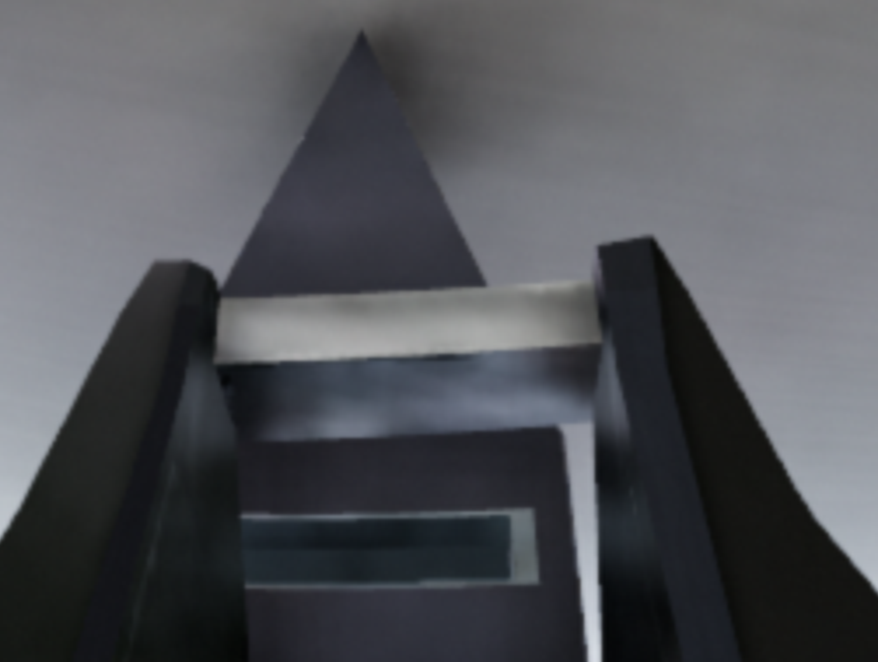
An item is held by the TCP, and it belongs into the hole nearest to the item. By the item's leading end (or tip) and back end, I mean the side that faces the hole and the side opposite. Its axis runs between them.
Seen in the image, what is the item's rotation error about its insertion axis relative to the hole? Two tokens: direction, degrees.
anticlockwise 2
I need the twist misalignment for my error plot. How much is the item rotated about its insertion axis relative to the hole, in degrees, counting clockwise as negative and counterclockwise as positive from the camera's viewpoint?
2°
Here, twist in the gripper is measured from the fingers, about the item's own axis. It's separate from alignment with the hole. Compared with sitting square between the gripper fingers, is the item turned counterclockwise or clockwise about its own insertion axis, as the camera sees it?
Counterclockwise
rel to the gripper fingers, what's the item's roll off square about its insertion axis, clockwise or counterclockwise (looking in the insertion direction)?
counterclockwise
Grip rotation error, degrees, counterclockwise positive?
+3°
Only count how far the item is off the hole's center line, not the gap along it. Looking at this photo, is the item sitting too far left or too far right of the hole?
It's sitting too far right.
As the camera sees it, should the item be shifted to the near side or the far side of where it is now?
the near side
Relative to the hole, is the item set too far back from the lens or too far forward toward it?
Too far back from the lens, 2.1 mm.
